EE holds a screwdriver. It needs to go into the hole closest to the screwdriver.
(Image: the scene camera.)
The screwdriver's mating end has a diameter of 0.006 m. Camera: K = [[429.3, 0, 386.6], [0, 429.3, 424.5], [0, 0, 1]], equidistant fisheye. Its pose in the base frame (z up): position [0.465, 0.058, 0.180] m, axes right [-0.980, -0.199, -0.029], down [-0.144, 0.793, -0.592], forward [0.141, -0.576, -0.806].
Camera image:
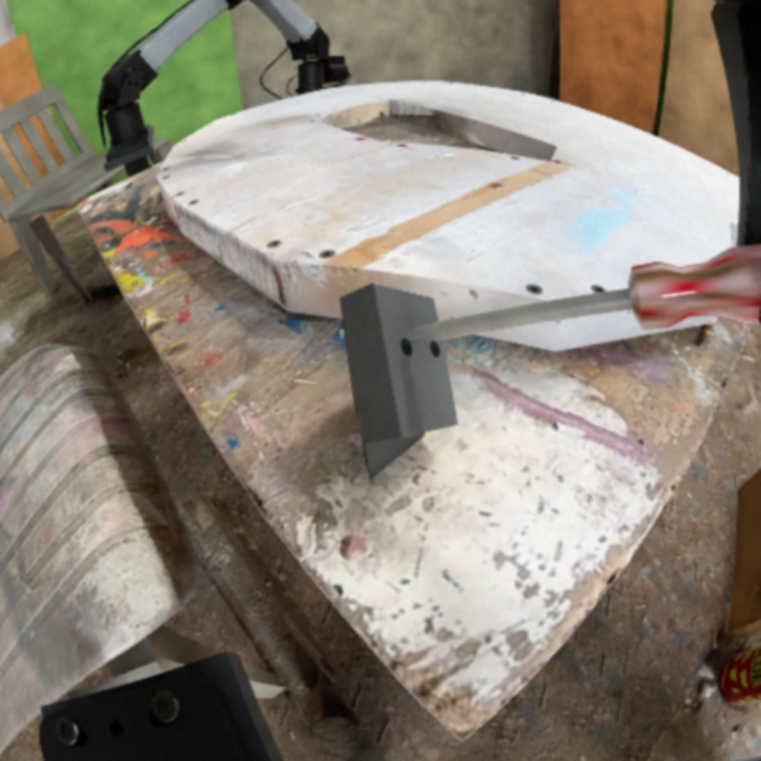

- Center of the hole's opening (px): x=406, y=347
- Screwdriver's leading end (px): x=407, y=337
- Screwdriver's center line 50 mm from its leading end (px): x=556, y=309
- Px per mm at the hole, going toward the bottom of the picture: 2.9
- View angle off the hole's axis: 56.8 degrees
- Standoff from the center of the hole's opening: 2.6 mm
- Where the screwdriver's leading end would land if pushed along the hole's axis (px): x=401, y=339
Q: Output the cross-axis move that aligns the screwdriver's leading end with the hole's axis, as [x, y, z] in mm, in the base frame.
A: [-1.9, 0.3, -2.9]
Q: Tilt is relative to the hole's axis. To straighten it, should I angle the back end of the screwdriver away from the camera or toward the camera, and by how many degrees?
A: Toward the camera, 4.8 degrees
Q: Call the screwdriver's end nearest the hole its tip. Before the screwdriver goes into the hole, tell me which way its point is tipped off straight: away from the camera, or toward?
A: Toward
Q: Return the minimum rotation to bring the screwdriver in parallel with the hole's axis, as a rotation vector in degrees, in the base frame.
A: [0, 7, -1]
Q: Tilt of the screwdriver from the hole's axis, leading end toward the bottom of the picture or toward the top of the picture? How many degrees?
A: Up, 5.2 degrees
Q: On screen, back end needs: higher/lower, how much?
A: Higher, 5.2°
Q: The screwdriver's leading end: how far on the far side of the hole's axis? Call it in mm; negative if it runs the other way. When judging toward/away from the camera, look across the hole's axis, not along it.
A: -1.8
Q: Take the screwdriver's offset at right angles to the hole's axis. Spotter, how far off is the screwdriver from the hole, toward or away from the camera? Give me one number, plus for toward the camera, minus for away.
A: +1.8 mm
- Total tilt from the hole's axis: 7.1 degrees
